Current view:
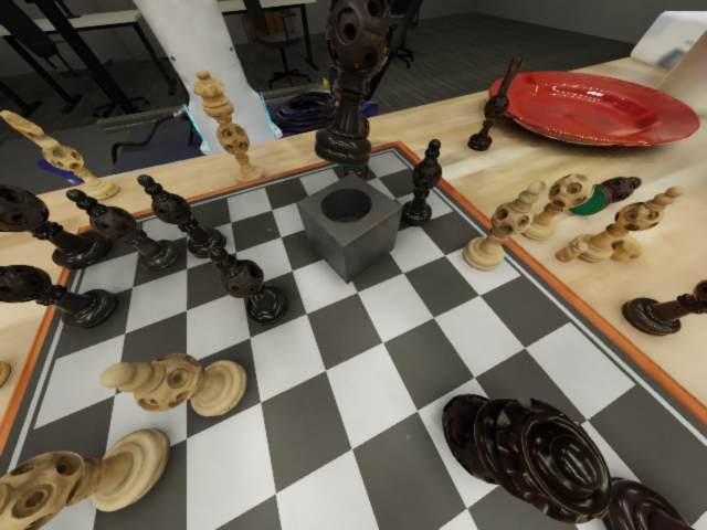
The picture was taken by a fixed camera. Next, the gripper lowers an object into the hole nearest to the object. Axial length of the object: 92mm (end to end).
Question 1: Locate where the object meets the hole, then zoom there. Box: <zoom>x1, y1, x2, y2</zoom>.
<zoom>120, 0, 500, 380</zoom>
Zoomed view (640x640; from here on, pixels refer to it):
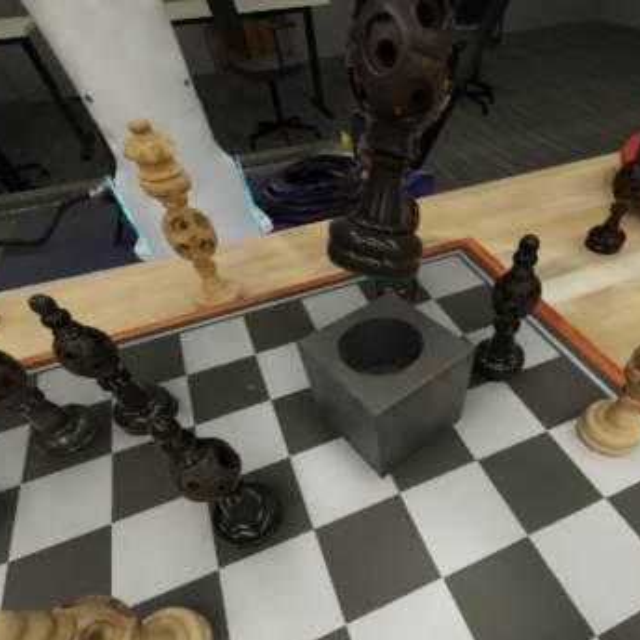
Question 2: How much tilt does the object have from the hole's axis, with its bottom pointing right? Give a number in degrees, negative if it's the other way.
-15
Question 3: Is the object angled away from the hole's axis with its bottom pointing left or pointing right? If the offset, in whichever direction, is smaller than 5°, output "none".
Left
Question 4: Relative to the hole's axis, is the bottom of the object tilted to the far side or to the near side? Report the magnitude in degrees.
16° to the near side
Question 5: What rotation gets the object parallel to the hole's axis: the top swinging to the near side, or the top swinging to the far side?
Near side
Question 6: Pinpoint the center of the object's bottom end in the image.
(372, 266)
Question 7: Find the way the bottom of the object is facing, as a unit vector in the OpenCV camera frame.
[-0.20, 0.75, 0.63]
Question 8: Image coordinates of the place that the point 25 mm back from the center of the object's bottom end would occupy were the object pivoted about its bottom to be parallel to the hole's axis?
(365, 173)
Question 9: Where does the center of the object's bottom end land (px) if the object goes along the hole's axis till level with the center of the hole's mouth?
(379, 344)
